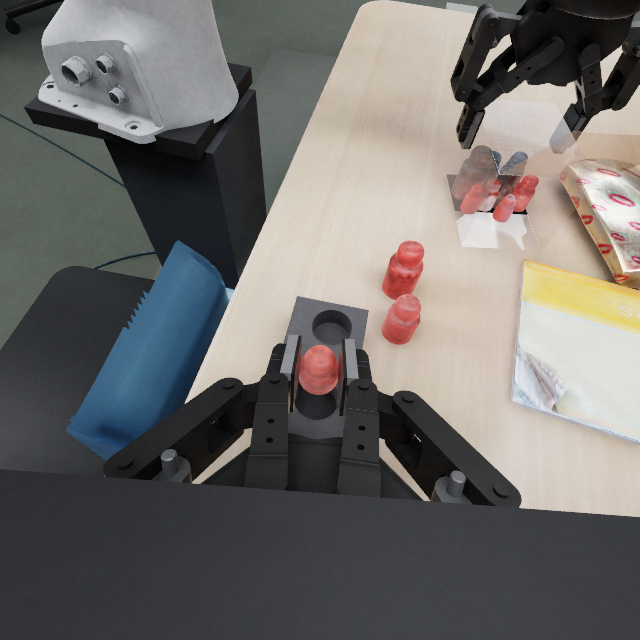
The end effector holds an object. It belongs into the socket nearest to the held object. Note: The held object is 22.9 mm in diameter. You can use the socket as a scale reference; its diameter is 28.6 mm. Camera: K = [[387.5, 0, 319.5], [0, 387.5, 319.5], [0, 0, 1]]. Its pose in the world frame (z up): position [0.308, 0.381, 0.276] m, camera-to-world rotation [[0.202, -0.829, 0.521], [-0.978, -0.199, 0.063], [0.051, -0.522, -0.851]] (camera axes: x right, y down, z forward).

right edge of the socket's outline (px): [339, 400]
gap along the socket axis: 27 mm
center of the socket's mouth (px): [316, 397]

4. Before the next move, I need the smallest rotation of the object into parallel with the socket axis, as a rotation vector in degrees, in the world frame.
[0, 5, 0]
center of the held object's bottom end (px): [318, 375]
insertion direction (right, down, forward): [-0.05, 0.52, 0.85]

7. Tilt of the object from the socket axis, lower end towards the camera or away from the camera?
away

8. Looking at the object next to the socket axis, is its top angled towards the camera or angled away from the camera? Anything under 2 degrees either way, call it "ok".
towards

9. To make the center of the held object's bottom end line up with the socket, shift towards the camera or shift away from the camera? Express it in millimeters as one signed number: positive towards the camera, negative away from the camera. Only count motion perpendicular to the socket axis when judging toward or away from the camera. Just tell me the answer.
3

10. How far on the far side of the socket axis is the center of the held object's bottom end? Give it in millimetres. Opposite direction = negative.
3
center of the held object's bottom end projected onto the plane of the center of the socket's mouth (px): [316, 392]

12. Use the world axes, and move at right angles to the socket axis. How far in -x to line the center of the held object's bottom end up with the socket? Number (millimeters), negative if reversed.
3

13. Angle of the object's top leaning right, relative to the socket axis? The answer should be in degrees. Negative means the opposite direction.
0
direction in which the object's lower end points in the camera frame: [-0.03, 0.44, 0.90]
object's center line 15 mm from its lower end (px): [319, 366]

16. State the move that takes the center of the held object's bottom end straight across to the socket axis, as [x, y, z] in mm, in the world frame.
[-2.9, -0.7, 0.0]
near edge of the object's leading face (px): [316, 395]
